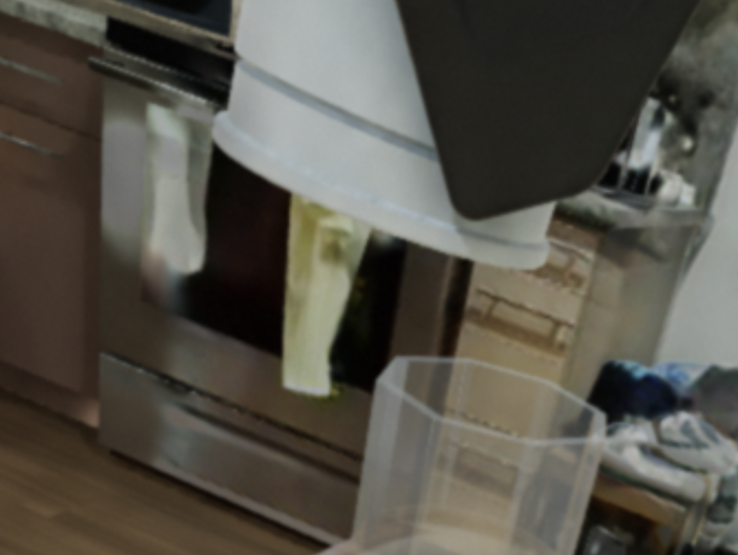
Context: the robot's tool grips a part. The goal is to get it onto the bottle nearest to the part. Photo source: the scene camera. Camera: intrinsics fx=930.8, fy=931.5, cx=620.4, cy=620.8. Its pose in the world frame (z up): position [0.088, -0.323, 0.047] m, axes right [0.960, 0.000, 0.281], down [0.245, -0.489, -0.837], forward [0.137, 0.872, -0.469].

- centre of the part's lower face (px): (388, 201)
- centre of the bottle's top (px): (499, 397)
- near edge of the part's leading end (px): (369, 227)
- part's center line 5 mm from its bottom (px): (402, 148)
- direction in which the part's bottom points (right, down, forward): [-0.37, 0.81, 0.44]
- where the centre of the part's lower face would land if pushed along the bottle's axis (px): (363, 361)

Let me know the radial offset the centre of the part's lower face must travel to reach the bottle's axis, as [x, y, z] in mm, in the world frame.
[14.5, 1.2, 0.0]

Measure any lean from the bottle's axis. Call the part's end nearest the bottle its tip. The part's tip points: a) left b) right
a

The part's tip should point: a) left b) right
b

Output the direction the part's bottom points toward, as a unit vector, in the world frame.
[-0.10, -0.01, -1.00]
